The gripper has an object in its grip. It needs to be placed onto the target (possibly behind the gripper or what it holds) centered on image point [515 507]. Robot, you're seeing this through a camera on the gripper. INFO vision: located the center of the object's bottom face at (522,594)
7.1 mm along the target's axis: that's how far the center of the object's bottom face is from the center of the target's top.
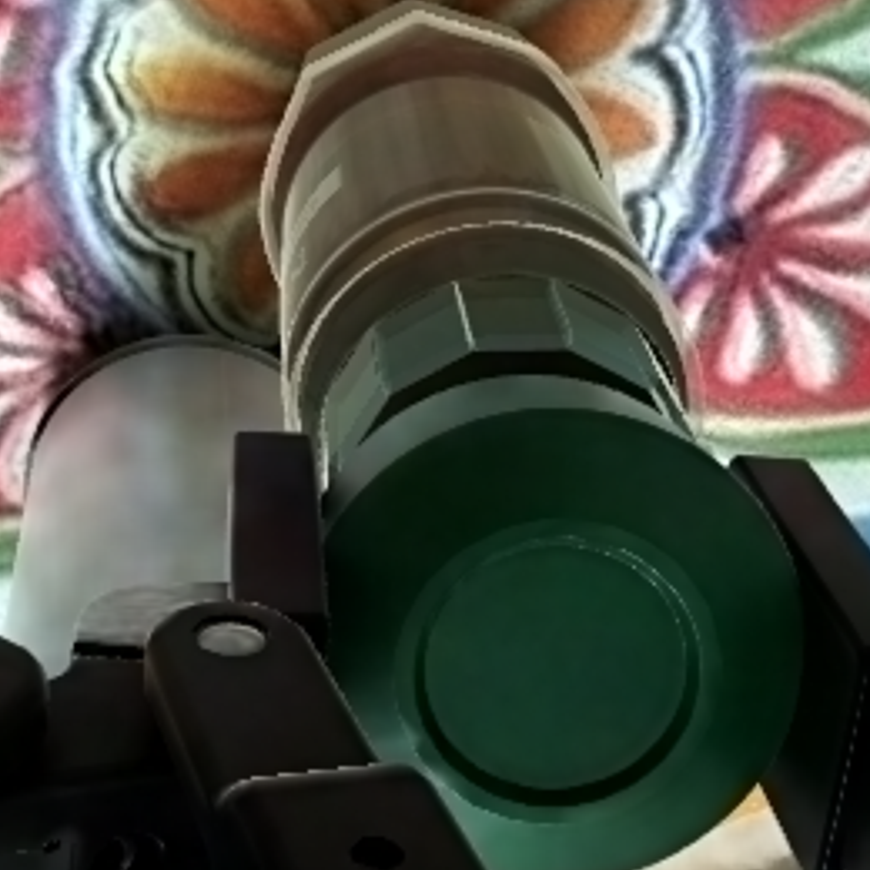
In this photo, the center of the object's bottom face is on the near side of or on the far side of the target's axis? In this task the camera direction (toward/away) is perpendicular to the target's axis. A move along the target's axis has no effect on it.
far side
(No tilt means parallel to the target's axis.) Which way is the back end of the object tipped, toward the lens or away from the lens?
Toward the lens
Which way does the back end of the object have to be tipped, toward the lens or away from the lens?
Away from the lens
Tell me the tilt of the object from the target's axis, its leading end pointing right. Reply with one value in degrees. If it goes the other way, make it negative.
-4
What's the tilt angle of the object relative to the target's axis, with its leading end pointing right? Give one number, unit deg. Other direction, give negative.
-4
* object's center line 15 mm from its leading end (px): (549,657)
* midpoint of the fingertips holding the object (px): (500,532)
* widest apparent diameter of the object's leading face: 459 px
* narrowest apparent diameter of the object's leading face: 427 px
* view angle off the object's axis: 21°
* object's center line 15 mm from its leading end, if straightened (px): (547,694)
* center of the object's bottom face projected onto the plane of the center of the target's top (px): (511,553)
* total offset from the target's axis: 5 mm
